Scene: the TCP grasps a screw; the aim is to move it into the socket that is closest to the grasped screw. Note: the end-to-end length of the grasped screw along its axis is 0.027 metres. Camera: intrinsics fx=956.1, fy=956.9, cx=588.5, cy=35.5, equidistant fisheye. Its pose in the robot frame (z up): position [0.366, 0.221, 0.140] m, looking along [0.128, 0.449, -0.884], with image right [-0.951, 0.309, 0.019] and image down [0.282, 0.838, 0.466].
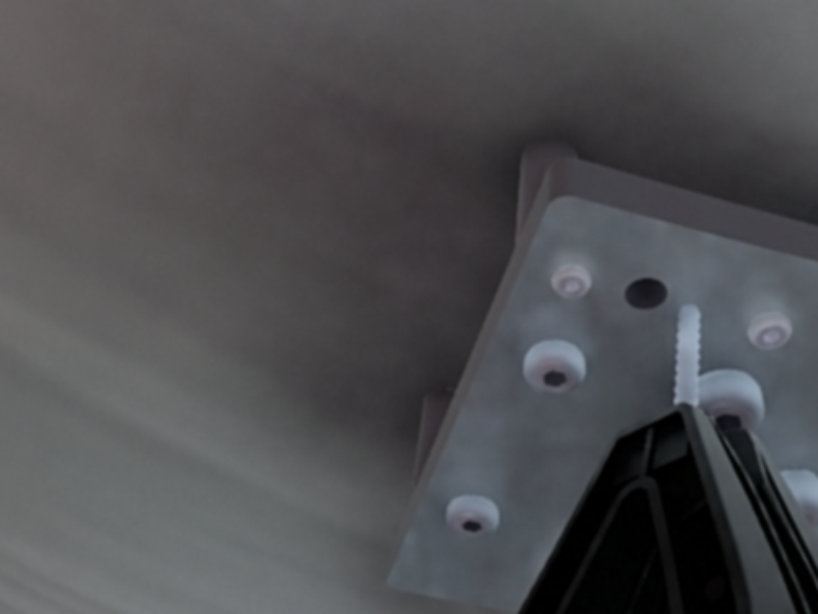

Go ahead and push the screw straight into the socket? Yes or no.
No. Swing the screw's rear end 7.4° to the right and 4.5° nearer to the camera, pivoting on its leading end. Move the screw 5.9 mm to the left and 4.1 mm nearer to the camera. Then guide it straight in.
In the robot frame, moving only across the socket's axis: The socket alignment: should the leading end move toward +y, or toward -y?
-y
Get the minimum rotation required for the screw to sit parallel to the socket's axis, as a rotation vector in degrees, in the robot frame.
[3, -8, 0]
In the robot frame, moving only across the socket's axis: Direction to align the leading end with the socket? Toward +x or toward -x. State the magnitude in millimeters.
+x, 5.1 mm
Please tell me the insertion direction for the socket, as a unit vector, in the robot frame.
[0.00, 0.00, -1.00]
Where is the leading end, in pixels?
(689, 310)
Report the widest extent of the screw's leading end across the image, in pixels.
23 px
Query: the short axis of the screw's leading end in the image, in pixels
14 px
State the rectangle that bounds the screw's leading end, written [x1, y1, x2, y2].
[678, 303, 700, 317]
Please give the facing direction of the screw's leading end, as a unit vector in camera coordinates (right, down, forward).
[0.10, -0.55, 0.83]
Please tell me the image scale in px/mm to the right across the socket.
7.0
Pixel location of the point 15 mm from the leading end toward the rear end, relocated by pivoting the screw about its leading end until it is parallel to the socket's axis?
(700, 387)
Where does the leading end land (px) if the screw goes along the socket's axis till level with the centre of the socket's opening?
(689, 308)
